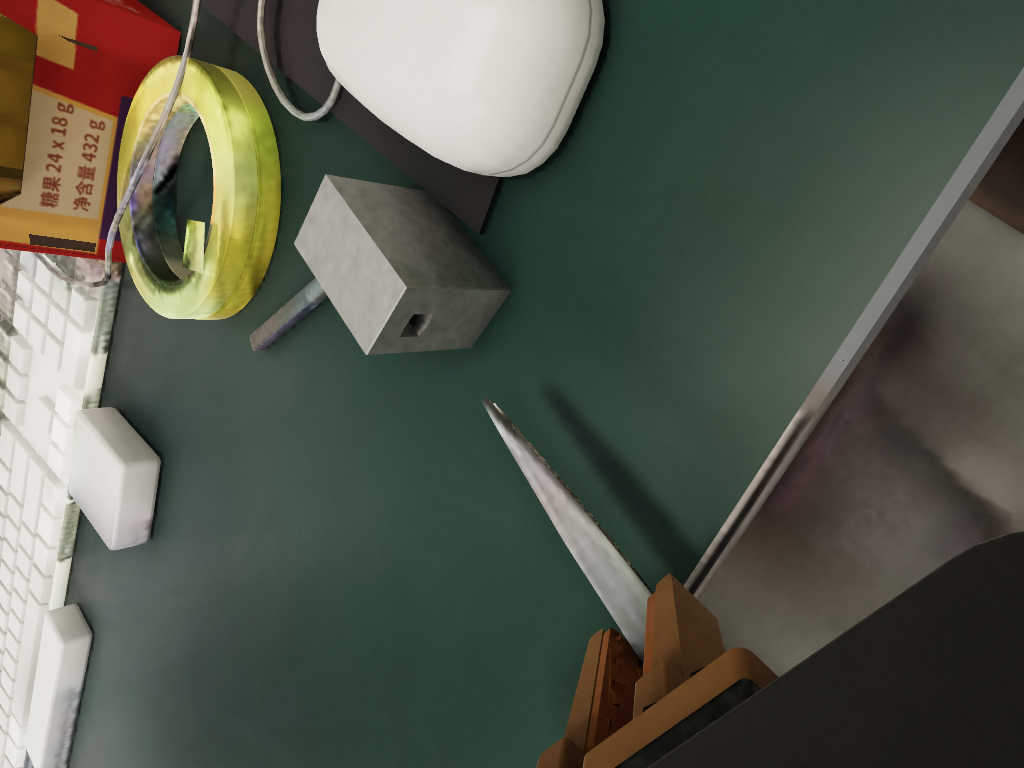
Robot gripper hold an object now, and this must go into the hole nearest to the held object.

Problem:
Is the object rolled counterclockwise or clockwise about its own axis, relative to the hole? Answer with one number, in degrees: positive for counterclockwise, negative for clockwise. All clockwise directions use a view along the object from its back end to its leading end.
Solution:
-28
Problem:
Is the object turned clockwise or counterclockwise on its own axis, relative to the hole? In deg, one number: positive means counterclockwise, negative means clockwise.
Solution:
-28
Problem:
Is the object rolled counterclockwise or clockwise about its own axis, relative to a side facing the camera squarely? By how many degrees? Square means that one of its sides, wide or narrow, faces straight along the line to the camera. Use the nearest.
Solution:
Counterclockwise, 9°
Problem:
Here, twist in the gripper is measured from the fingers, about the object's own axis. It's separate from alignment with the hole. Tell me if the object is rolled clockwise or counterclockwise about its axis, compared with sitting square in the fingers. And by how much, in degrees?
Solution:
Clockwise, 15°
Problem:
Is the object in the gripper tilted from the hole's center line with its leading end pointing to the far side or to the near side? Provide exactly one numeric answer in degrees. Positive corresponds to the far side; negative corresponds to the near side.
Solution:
1
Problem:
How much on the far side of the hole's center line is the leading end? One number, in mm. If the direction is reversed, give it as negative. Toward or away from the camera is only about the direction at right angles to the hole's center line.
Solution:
-2.2
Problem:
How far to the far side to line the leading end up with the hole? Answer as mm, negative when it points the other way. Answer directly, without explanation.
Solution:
2.2
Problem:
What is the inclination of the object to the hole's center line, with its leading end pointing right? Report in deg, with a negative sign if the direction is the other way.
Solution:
0
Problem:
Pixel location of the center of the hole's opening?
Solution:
x=417, y=325
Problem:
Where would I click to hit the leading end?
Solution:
x=488, y=402
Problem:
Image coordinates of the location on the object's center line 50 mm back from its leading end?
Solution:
x=609, y=570
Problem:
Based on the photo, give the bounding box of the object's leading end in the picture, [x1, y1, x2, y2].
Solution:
[480, 396, 496, 407]
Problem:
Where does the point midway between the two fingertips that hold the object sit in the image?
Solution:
x=651, y=629
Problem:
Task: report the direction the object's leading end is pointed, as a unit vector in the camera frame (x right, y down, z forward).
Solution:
[-0.55, -0.73, 0.41]
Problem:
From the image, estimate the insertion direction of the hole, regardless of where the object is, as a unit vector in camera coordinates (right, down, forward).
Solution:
[-0.55, -0.74, 0.39]
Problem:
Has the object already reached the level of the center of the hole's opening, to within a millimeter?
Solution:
No
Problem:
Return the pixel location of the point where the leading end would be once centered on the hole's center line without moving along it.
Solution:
x=479, y=413
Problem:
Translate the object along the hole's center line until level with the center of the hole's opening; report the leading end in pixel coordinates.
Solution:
x=425, y=314
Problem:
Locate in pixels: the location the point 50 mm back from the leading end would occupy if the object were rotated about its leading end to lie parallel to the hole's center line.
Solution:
x=610, y=571
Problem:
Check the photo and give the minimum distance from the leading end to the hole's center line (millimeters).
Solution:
4.2 mm
